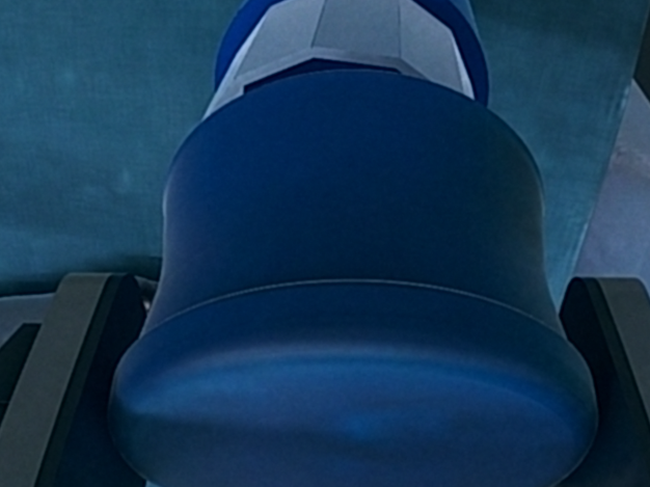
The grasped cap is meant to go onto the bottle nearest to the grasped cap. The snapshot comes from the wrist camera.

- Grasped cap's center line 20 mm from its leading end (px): [353, 363]
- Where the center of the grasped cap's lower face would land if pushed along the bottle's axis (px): [356, 190]
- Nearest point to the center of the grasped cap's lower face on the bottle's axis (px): [333, 218]
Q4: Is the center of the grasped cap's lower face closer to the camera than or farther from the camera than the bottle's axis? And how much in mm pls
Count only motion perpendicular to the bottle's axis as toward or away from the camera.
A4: 0 mm
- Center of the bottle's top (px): [337, 188]
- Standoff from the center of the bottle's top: 7 mm
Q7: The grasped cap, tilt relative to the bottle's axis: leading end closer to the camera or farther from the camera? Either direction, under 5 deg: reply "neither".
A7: Closer
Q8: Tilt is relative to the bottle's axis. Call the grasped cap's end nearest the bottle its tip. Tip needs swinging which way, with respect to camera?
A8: Away from the camera.
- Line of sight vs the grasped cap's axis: 49 deg
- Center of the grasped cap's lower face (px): [353, 220]
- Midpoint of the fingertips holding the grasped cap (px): [352, 363]
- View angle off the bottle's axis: 33 deg
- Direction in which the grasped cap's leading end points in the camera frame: [0.02, -0.83, 0.56]
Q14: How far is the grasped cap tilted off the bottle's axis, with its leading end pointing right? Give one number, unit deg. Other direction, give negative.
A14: -4
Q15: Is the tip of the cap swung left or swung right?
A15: It's swung left.
